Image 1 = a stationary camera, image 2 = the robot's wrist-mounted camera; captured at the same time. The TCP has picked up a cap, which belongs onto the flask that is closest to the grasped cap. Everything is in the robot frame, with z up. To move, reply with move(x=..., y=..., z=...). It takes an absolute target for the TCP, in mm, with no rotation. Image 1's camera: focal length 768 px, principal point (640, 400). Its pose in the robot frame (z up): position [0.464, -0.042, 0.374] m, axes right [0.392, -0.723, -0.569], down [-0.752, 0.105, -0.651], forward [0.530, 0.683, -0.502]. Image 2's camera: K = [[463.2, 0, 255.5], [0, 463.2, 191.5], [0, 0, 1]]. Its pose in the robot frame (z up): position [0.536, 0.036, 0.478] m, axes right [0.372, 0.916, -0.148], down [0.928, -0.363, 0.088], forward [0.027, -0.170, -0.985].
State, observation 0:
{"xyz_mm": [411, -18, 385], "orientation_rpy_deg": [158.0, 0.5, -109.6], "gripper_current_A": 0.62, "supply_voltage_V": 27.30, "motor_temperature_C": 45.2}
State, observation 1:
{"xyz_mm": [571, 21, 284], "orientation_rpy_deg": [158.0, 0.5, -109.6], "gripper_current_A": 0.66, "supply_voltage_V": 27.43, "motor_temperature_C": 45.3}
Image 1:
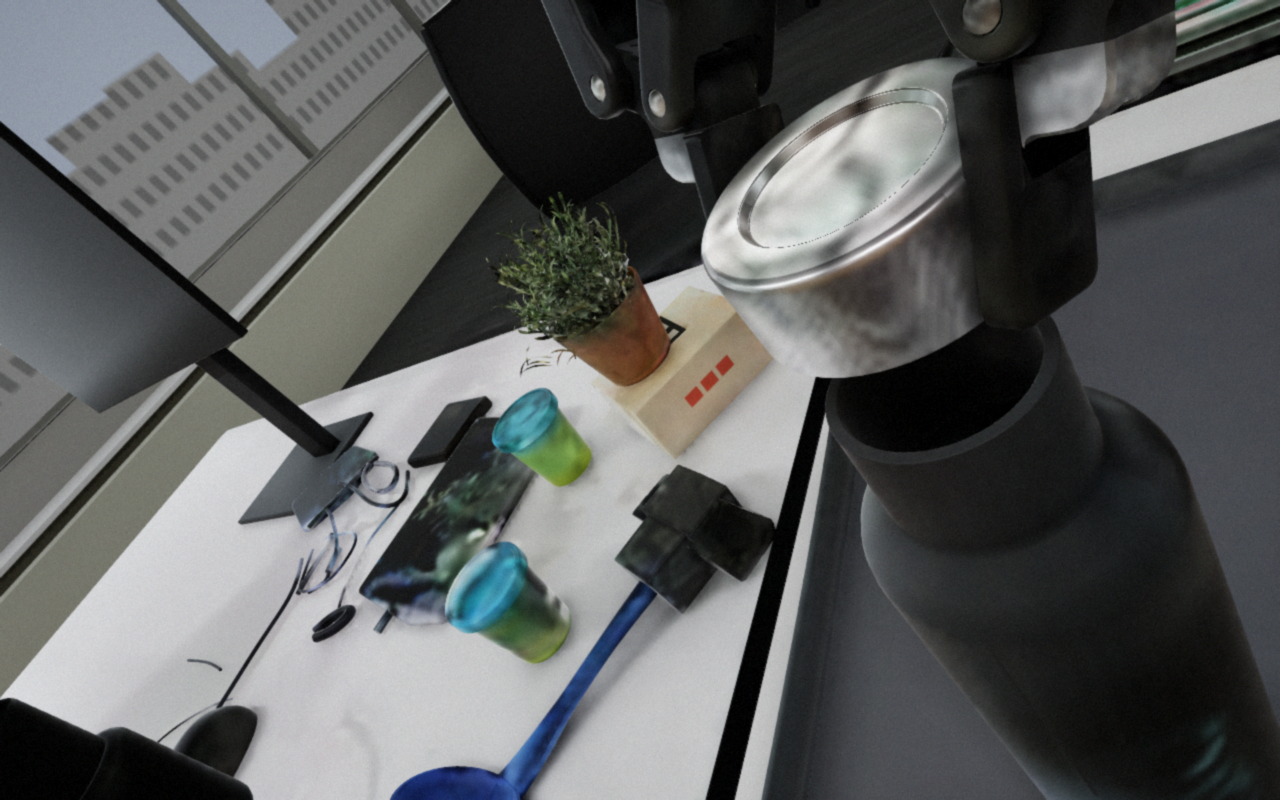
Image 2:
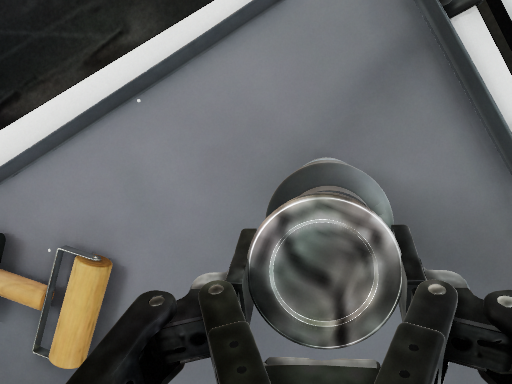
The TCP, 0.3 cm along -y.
move(x=571, y=18, z=284)

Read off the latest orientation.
[158.0, 0.5, -109.6]

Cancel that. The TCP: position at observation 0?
[411, -18, 385]

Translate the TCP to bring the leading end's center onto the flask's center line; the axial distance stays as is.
move(x=570, y=24, z=284)
